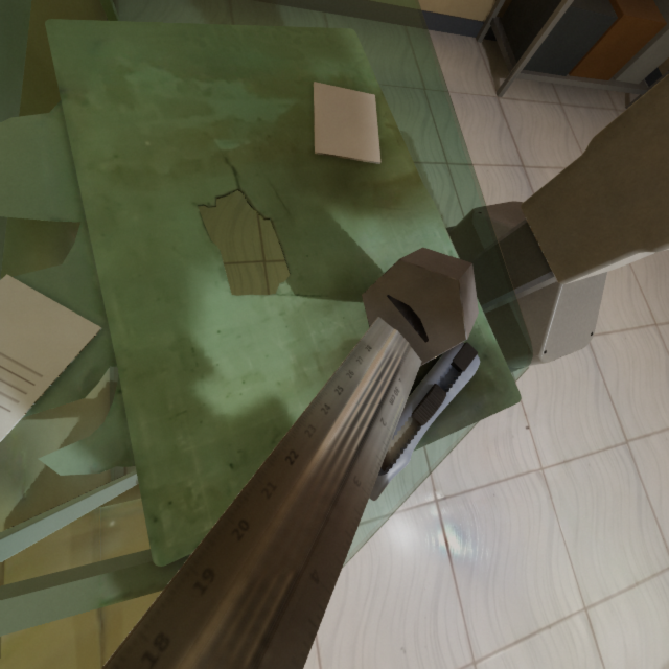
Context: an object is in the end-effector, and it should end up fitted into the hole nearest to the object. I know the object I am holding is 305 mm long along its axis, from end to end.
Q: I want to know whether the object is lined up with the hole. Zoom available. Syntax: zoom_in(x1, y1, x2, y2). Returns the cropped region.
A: zoom_in(140, 170, 510, 540)
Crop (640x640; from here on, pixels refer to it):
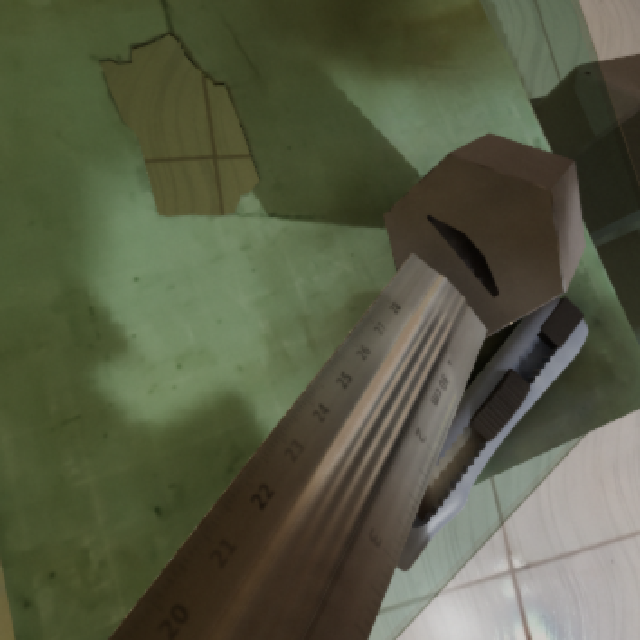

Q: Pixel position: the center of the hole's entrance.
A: [467, 251]

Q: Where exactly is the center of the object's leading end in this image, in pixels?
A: [451, 290]

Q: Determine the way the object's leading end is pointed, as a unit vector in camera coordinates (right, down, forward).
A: [0.44, -0.46, 0.77]

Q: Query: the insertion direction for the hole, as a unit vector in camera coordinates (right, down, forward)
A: [0.52, -0.38, 0.77]

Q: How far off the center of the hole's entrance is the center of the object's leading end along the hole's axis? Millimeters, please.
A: 28 mm

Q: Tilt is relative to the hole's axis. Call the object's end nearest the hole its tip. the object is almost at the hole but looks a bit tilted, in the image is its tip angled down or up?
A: its tip is angled up.

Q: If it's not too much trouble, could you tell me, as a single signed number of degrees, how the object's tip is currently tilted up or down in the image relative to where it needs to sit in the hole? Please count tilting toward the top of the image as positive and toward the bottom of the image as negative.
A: +4°

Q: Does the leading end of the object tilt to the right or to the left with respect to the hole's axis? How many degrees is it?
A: 5 deg left

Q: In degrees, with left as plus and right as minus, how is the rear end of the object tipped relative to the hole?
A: -5°

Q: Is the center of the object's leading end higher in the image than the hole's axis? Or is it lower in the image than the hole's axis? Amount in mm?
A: 2 mm lower

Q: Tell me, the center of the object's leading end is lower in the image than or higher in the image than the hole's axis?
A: Lower

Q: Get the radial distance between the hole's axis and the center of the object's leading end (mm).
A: 5
